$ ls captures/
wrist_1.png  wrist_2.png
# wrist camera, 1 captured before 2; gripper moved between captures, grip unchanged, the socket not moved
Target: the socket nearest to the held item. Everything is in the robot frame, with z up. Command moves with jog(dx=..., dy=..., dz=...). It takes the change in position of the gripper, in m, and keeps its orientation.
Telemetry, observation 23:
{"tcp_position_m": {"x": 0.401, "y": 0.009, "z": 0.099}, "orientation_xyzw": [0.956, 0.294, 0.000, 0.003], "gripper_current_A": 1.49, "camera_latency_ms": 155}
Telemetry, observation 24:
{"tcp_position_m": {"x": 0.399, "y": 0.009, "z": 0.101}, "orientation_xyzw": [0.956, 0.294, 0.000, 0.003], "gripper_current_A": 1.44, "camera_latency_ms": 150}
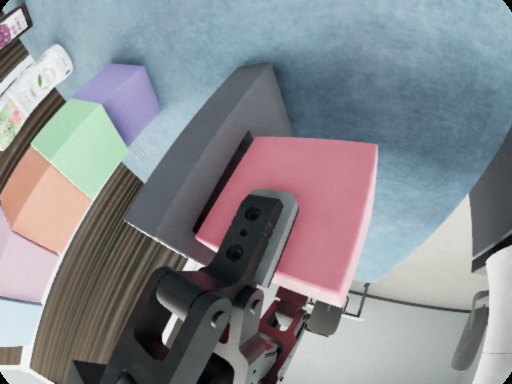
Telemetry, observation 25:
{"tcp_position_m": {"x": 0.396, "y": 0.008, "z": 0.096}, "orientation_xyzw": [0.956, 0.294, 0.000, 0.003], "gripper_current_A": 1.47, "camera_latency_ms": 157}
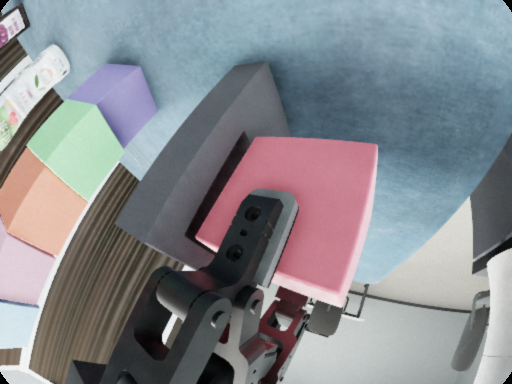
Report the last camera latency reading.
157 ms
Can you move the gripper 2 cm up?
jog(dx=0.000, dy=0.000, dz=0.020)
